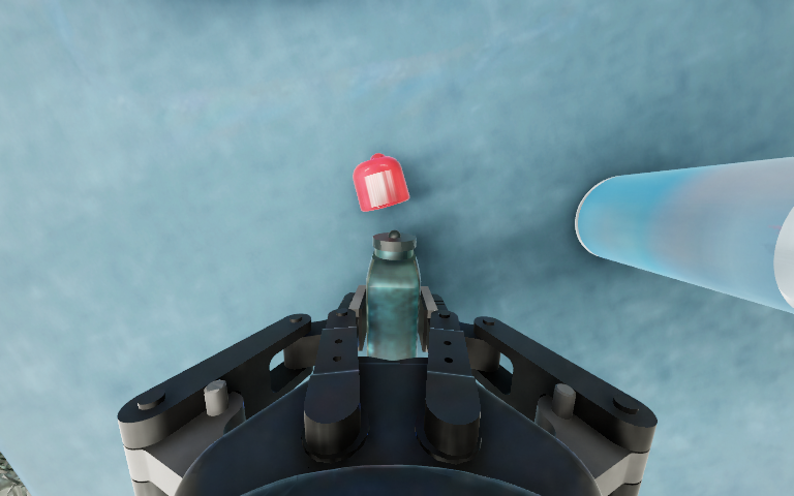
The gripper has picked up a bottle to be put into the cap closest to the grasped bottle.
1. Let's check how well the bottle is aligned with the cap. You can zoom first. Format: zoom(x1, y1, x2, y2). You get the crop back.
zoom(290, 180, 510, 400)
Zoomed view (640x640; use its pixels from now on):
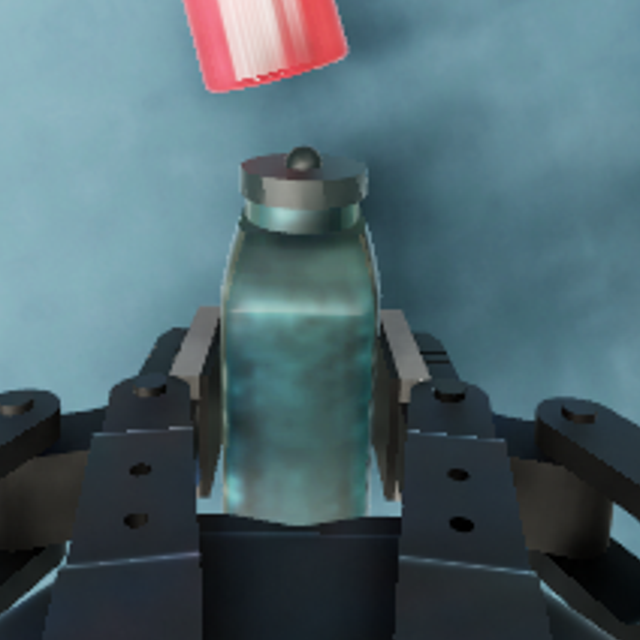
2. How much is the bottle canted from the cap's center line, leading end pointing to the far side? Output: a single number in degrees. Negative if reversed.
-2
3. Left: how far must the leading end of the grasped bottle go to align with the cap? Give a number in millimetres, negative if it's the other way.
1
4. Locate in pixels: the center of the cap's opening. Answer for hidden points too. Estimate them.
(278, 73)
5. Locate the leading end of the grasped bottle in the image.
(304, 145)
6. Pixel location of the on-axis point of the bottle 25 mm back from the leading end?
(301, 271)
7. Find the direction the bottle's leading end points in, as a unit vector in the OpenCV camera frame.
[0.02, -0.96, -0.27]
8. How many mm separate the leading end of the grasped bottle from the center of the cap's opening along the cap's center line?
13 mm
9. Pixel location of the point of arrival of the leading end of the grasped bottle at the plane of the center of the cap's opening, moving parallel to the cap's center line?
(285, 76)
